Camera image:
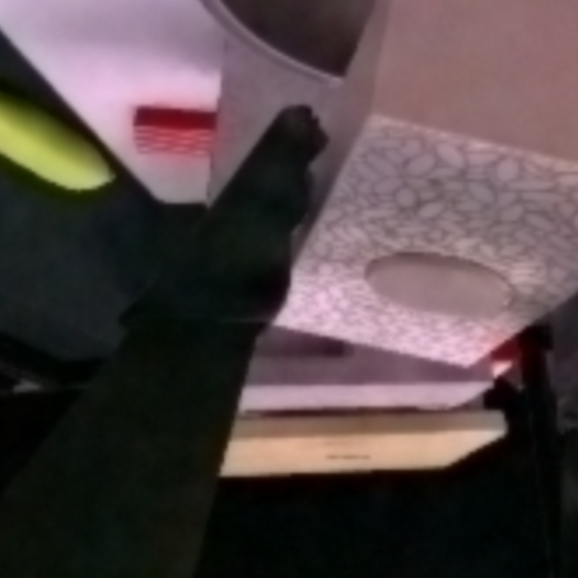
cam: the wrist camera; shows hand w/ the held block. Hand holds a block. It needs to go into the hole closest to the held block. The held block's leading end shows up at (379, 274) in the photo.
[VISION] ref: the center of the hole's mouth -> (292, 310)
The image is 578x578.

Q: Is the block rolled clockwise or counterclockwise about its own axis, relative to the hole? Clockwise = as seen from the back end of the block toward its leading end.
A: clockwise
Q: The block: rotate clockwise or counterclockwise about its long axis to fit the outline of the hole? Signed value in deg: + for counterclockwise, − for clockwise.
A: +11
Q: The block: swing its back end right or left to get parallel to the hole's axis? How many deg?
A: 0°
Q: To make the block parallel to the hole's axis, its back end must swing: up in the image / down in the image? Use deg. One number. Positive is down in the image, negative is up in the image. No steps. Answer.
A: 0
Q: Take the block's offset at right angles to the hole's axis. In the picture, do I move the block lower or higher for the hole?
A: Move it higher in the picture.
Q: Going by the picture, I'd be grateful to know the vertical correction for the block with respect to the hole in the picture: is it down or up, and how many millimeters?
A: Up, 17.3 mm
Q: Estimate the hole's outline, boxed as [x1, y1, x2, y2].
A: [223, 265, 354, 357]
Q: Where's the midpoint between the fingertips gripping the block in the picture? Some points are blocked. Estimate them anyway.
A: (448, 138)
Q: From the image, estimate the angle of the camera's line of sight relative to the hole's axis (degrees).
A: 16°
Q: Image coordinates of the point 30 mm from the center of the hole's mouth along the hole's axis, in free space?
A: (305, 276)
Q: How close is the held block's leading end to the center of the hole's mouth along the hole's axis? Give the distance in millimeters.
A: Can't tell exactly from this far: about 71 to 94 mm. A closer look would settle it.
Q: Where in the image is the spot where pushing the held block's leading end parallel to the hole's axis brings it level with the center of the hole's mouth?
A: (310, 381)
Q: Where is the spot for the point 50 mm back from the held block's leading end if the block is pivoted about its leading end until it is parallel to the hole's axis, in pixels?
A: (464, 143)
